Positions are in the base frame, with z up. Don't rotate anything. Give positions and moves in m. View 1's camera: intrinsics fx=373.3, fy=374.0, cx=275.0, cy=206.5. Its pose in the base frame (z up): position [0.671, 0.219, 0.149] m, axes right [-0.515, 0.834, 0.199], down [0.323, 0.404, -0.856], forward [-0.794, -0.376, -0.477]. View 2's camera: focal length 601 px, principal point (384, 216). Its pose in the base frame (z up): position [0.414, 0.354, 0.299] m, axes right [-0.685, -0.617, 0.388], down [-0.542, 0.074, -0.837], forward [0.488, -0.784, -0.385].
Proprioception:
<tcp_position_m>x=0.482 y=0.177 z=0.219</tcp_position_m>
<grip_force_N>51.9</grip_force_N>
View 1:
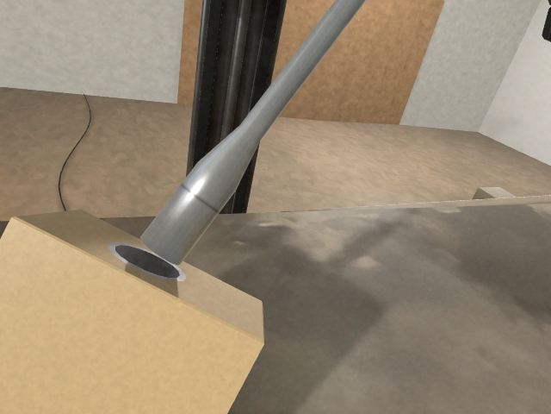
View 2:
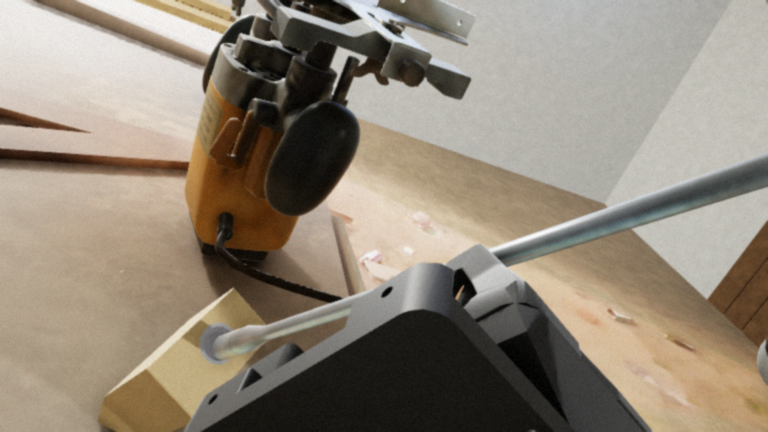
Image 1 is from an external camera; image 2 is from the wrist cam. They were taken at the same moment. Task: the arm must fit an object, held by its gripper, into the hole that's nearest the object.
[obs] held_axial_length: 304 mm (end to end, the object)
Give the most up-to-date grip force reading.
51.9 N
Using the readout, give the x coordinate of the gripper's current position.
0.482
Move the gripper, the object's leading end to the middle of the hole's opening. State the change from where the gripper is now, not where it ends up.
x=0.005 y=0.000 z=-0.001
